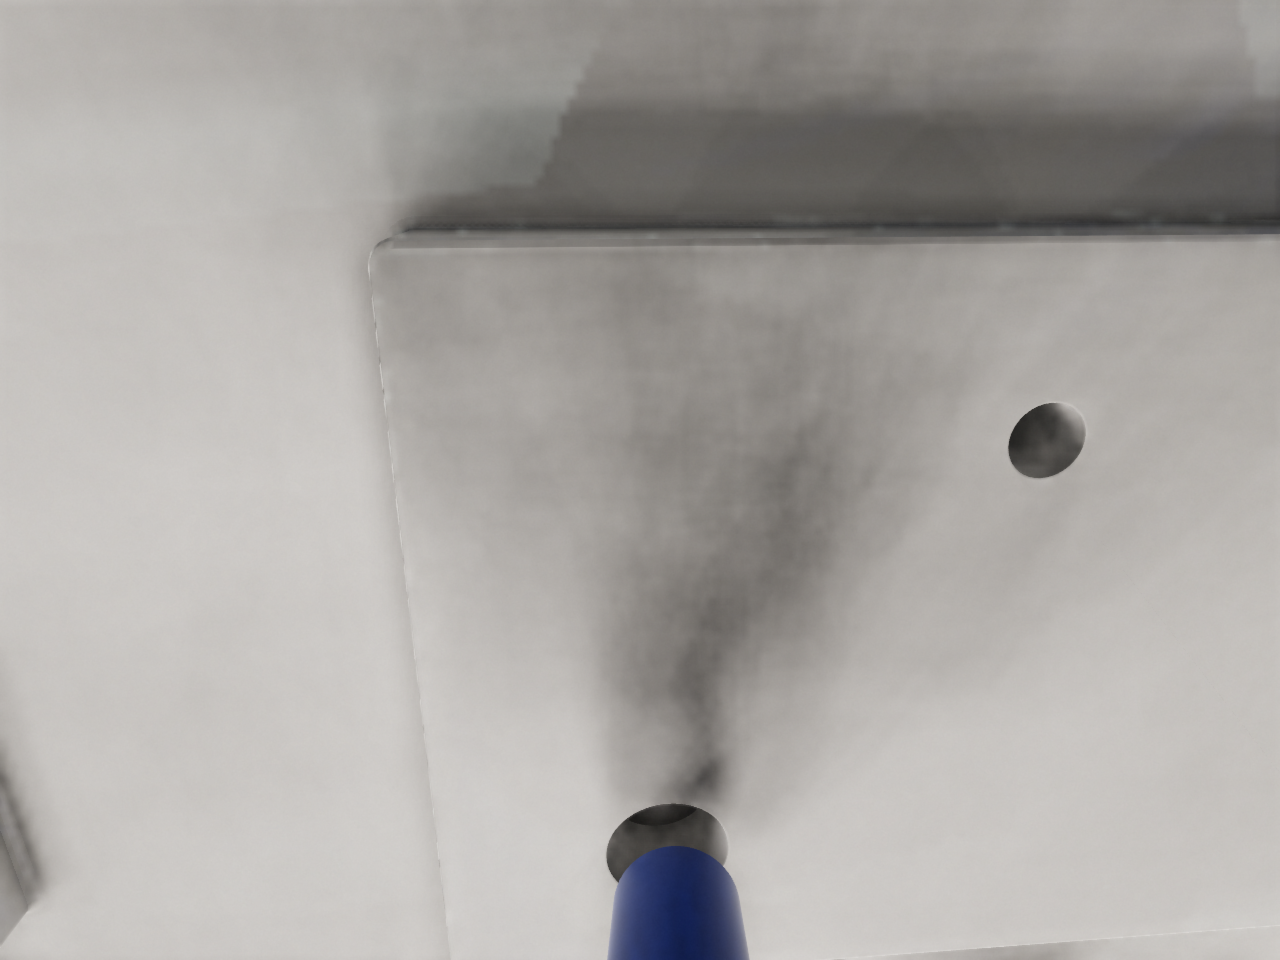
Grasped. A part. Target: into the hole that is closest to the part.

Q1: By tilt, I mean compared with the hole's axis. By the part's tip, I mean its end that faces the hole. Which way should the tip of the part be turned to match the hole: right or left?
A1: Left
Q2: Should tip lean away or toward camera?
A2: toward
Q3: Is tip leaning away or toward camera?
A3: away
